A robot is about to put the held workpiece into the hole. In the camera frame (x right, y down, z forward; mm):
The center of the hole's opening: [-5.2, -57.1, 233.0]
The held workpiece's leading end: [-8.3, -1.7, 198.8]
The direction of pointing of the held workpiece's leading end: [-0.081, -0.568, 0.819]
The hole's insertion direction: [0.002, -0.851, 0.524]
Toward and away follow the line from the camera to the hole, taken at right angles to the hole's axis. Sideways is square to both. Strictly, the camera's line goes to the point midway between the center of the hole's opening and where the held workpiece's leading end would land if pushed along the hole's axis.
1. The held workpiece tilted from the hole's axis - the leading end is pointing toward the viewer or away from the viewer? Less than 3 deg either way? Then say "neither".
Away
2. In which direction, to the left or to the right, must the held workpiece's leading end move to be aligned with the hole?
Right
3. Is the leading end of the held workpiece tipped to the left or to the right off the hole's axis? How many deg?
4 deg left
